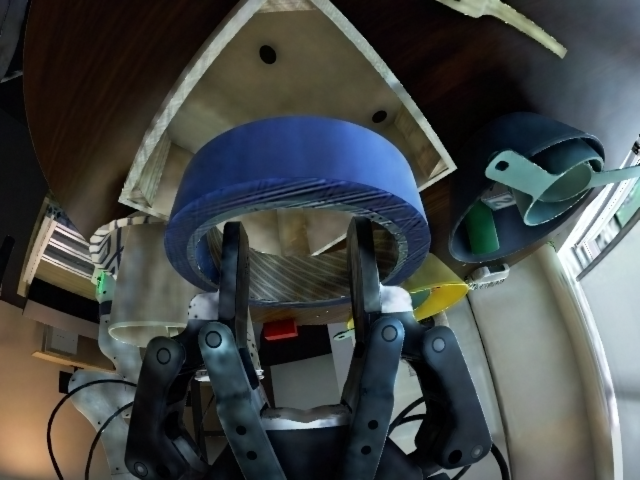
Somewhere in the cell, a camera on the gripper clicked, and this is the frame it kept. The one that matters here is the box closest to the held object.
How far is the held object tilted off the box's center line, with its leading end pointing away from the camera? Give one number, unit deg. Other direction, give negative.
-1.7
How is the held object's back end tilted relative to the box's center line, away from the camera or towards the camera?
away
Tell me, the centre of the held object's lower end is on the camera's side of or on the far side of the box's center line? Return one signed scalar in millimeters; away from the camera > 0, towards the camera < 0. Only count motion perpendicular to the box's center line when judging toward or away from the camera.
-2.2
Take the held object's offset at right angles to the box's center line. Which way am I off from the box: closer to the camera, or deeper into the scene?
Closer to the camera.
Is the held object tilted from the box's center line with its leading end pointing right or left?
right
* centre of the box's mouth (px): [291, 176]
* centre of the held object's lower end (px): [297, 214]
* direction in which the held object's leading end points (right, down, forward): [-0.05, -0.86, 0.51]
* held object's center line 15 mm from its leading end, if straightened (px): [302, 244]
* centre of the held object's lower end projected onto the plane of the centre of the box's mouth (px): [291, 172]
